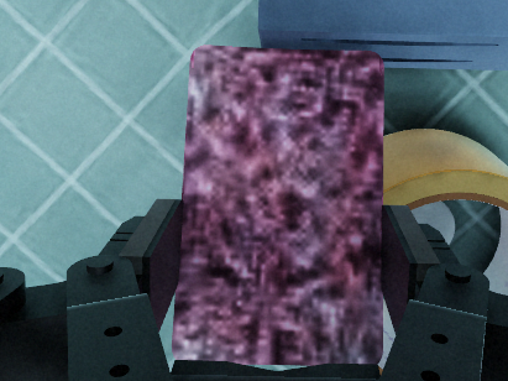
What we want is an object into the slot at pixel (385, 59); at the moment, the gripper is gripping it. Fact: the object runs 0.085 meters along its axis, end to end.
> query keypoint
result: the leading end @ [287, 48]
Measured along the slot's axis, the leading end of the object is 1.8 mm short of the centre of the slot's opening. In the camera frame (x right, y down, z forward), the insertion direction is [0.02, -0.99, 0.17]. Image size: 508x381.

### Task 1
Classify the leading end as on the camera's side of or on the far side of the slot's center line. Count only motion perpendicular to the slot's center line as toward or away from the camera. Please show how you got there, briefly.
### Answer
Leading end at [287, 48], slot at [385, 59]
Gap along the axis ≈ 1.8 mm
Pushed straight in, it lands at [288, 42]
Its miss has a component of 16.7 px towards the camera
Scale that way ≈ 0.73 px/mm
Offset = 16.7 / 0.73 = 22.9 mm
Answer: Camera's side

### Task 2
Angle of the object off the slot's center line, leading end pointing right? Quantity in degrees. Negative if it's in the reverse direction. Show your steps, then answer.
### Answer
Leading end at [287, 48]
50 mm back along its center line: [282, 226]
If it were straight, that would be at [283, 226]
The difference has a component of 1.2 px left
At about 3.64 px/mm, that's 1.2 / 3.64 = 0.3 mm
Its rear end leans asin(0.3 / 50) = 0° that way
Answer: 0

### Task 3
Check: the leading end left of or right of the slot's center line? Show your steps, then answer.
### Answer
Leading end at [287, 48], slot at [385, 59]
Gap along the axis ≈ 1.8 mm
Pushed straight in, it lands at [288, 42]
Its miss has a component of 96.8 px left
Scale that way ≈ 3.26 px/mm
Offset = 96.8 / 3.26 = 29.7 mm
Answer: Left

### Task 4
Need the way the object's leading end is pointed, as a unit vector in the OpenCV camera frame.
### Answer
[0.03, -0.98, 0.17]
